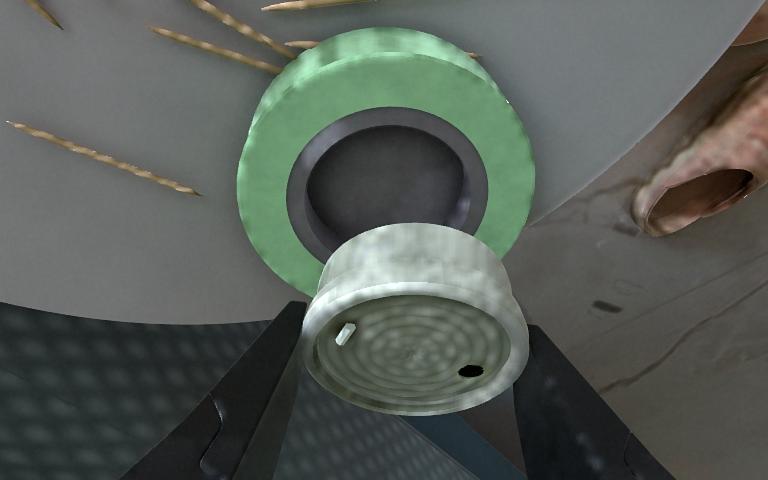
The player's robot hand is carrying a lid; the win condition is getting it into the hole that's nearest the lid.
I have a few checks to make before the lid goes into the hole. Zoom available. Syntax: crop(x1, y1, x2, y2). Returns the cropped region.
crop(160, 0, 590, 430)
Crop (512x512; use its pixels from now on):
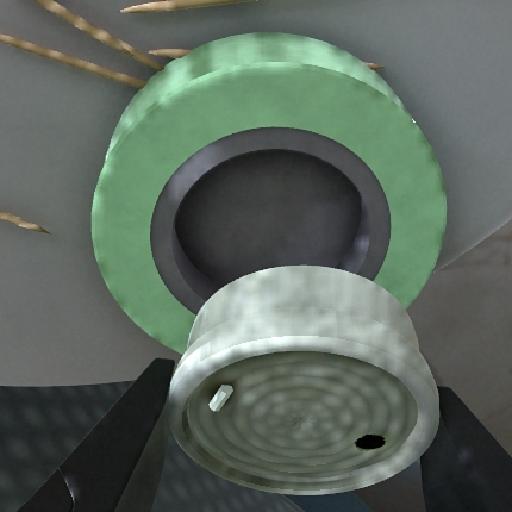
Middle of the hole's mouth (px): (271, 242)
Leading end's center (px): (302, 348)
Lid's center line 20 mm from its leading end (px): (301, 429)
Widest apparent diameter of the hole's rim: 199 px
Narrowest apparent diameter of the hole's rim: 169 px
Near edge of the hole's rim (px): (256, 150)
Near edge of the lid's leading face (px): (287, 265)
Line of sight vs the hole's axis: 31.8°
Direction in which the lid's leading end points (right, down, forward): [0.04, -0.69, 0.72]
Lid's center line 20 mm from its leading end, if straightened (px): (314, 419)
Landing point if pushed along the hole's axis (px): (284, 243)

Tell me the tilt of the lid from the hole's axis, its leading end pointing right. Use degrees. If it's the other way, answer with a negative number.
7.3

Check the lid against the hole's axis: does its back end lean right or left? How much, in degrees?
Left, 7.3°

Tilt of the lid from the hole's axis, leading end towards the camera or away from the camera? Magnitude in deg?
Towards, 7.2°

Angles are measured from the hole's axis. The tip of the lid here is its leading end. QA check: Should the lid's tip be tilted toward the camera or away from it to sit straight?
The tip should be tilted 7.2° away from the camera.

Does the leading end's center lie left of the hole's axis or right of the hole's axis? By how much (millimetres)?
Right, 3.1 mm

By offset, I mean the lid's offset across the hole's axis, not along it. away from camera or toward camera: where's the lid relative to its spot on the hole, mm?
away from camera, 1.0 mm

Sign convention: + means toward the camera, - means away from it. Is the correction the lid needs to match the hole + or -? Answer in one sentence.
The correction is +.
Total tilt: 10.3°
